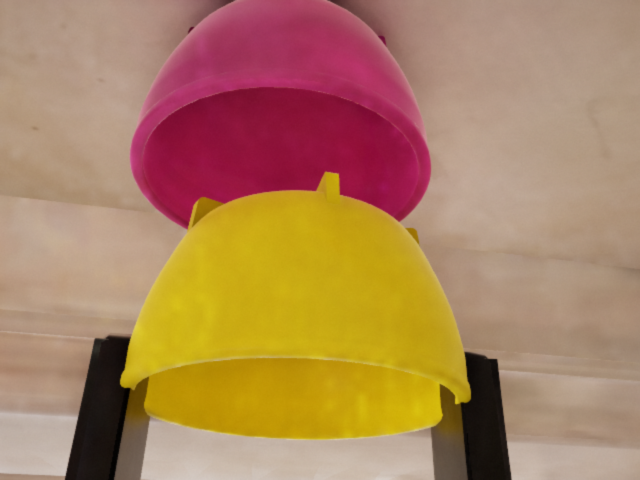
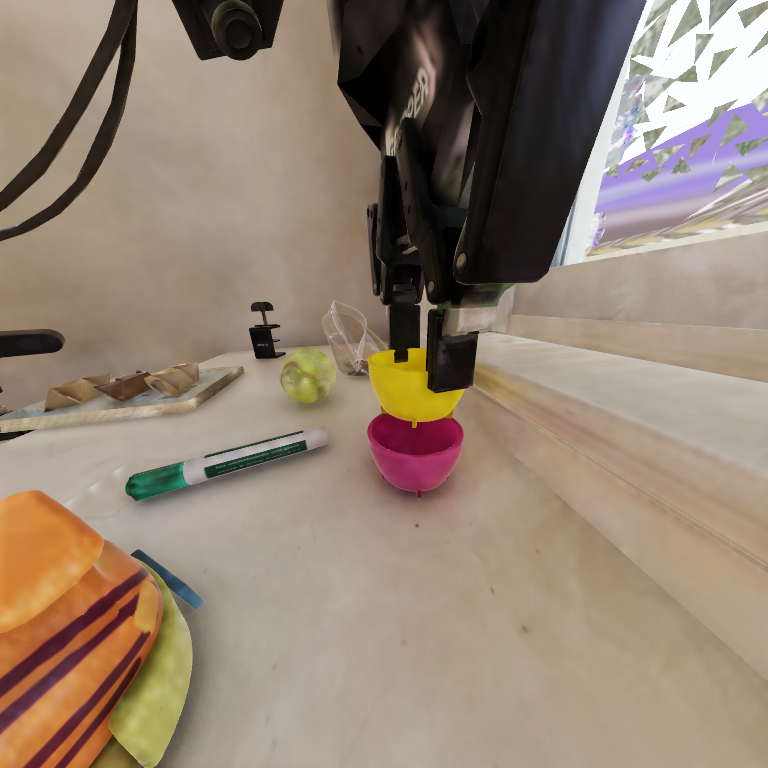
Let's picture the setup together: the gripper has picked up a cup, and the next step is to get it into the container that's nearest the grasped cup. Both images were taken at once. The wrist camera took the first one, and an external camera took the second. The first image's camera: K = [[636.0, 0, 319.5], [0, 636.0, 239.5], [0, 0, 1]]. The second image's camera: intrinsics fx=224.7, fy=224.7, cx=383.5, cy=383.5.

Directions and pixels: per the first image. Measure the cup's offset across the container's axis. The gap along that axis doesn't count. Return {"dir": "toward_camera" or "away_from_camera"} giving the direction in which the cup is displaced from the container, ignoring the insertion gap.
{"dir": "away_from_camera"}
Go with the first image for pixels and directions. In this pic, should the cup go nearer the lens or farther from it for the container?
Nearer
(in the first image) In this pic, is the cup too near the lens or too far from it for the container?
Too far
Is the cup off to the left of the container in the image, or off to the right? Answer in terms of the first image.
It's off to the right.
